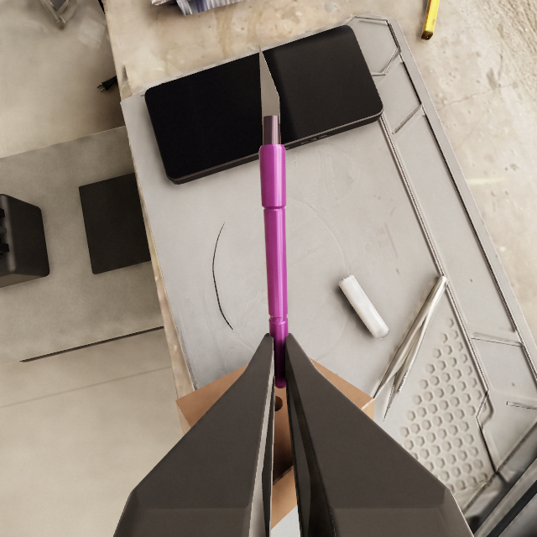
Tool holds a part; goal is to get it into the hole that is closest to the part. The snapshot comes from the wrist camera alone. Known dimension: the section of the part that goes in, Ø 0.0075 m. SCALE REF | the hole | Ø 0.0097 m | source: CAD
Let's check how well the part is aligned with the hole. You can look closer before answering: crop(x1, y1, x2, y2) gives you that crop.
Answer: crop(200, 310, 320, 430)
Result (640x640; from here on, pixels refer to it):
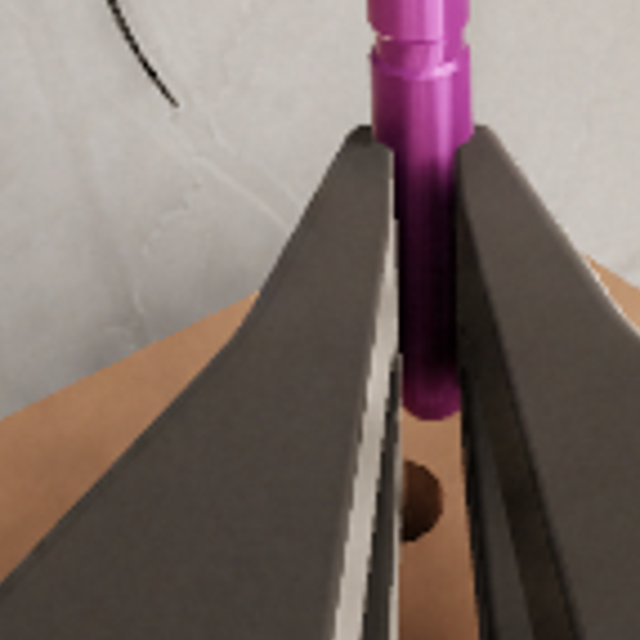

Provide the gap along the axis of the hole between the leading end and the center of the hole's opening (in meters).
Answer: 0.0126

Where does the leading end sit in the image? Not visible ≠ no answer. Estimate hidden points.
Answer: (432, 397)

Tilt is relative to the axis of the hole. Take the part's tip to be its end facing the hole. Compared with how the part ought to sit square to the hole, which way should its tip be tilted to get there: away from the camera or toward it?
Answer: Toward it

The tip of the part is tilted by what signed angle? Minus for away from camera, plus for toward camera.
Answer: -2°

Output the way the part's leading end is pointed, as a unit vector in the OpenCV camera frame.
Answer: [0.04, 0.94, 0.33]

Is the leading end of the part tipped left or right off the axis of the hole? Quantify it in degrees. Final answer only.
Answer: 1° left

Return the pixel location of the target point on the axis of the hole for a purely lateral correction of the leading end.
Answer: (378, 377)

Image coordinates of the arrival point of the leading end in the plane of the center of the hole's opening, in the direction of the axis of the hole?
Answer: (440, 522)

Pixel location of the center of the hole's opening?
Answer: (387, 500)

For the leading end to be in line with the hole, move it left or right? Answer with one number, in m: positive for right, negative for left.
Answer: -0.0043

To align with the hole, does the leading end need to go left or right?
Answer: left

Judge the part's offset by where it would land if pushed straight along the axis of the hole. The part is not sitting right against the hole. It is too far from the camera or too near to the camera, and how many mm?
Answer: Too near to the camera, by 2.8 mm.

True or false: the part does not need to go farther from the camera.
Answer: False
